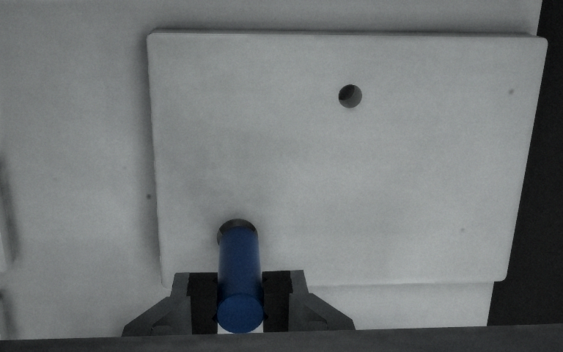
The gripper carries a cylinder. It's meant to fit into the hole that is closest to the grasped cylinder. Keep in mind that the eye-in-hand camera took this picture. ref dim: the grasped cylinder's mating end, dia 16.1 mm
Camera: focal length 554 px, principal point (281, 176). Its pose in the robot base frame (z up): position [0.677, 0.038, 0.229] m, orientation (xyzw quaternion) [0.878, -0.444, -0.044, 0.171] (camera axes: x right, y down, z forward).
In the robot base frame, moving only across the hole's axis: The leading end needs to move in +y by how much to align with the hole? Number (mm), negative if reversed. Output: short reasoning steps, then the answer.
Move right ≈ -0.6 mm, along [0.58, -0.81, 0.00]
Move away from the camera ≈ -1.8 mm, along [-0.81, -0.58, 0.00]
y: -0.6 × -0.81 + -1.8 × -0.58 = 1.5 mm
Final answer: 1.5

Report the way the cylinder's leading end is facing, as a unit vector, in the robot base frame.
[0.01, 0.00, -1.00]

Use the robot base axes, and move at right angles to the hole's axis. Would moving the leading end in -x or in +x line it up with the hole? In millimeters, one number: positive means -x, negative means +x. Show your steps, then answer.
Move right ≈ -0.6 mm, along [0.58, -0.81, 0.00]
Move away from the camera ≈ -1.8 mm, along [-0.81, -0.58, 0.00]
x: -0.6 × 0.58 + -1.8 × -0.81 = 1.1 mm
Final answer: -1.1

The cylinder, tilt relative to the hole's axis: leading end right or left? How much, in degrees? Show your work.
Leading end at (239, 243)
30 mm back along its center line: (239, 281)
If it were straight, that would be at (239, 280)
The difference has a component of 0.0 px right
At about 2.78 px/mm, that's 0.0 / 2.78 = 0.0 mm
Its tail end leans asin(0.0 / 30) = 0° that way
Final answer: 0 degrees

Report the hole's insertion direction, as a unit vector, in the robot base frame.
[0.00, 0.00, -1.00]

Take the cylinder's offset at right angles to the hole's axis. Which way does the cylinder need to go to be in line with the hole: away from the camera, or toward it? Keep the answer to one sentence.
It needs to go toward the camera.

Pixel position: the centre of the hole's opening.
(237, 237)

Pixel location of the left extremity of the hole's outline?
(216, 237)

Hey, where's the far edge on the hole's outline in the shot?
(237, 255)

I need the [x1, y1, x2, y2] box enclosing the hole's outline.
[217, 219, 257, 255]

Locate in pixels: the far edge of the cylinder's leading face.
(239, 260)

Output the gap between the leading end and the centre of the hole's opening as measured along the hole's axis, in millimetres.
1.4

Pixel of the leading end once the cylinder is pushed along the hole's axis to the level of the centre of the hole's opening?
(239, 241)

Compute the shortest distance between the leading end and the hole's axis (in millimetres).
1.9

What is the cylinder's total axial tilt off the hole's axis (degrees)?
0
